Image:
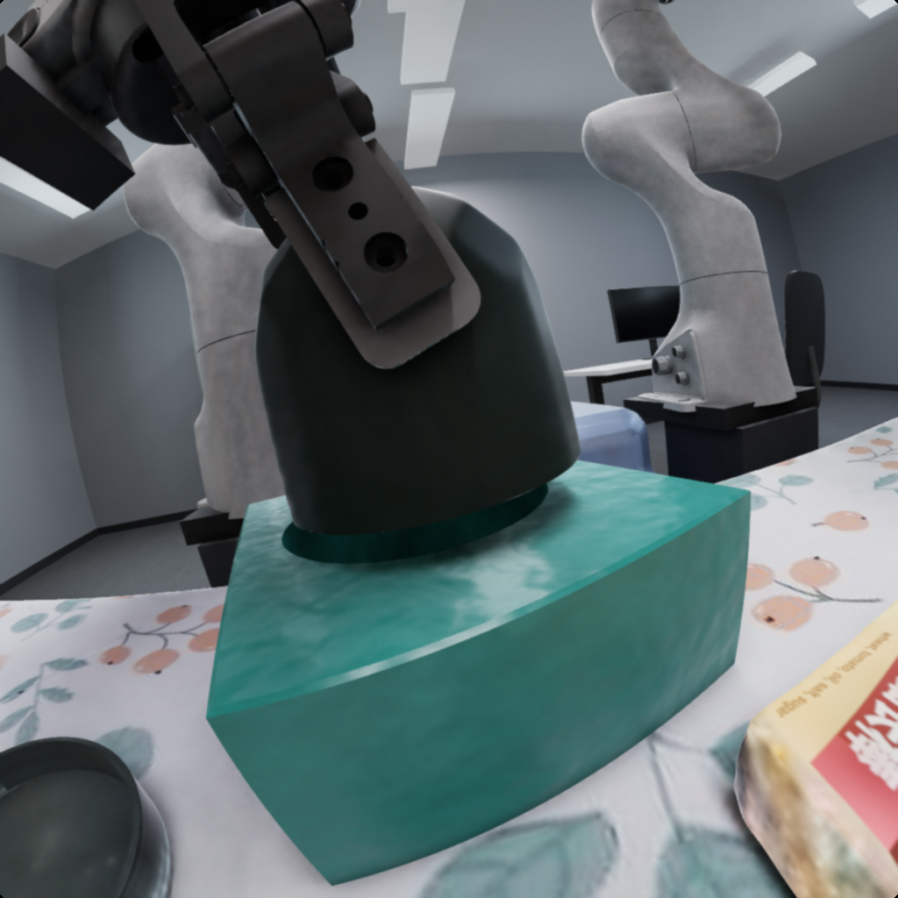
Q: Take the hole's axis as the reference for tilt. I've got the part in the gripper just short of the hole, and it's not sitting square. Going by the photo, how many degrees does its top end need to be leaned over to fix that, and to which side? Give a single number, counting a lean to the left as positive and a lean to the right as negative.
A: -3°

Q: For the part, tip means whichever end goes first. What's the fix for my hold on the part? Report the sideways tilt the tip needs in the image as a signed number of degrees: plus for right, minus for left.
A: -3°

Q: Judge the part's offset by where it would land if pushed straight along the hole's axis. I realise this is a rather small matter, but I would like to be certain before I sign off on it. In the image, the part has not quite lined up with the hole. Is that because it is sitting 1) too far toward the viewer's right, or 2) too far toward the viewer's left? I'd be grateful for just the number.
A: 1

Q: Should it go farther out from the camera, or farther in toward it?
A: Farther out from the camera, 15 mm.

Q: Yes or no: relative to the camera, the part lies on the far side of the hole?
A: No

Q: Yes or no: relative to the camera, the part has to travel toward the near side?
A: No
